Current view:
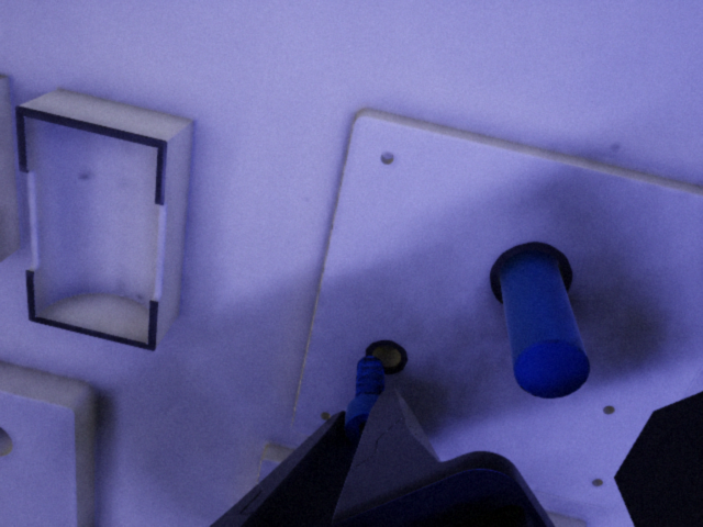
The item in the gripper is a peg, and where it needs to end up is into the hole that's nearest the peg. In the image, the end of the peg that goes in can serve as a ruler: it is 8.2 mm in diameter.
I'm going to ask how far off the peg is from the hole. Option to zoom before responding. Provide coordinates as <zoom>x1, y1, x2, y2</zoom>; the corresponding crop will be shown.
<zoom>310, 320, 420, 430</zoom>
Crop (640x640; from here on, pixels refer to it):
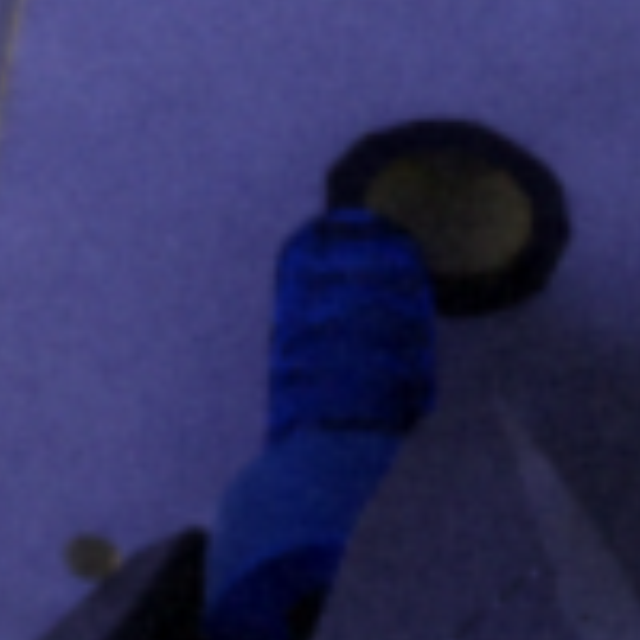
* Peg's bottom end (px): [354, 274]
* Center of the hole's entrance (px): [446, 218]
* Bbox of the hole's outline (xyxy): [361, 149, 529, 286]
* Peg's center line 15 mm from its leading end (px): [350, 460]
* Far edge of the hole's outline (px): [435, 285]
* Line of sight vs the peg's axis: 36°
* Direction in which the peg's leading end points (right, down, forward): [0.04, -0.46, 0.89]
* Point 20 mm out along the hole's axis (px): [411, 469]
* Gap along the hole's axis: 3.4 mm
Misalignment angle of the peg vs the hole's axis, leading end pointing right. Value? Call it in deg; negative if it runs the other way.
-5
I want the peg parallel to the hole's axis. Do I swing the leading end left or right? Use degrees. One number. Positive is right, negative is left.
5
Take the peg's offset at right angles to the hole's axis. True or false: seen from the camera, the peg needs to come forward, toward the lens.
True
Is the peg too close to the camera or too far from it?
Too far
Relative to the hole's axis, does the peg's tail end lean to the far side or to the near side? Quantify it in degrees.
2° to the near side
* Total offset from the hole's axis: 4.7 mm
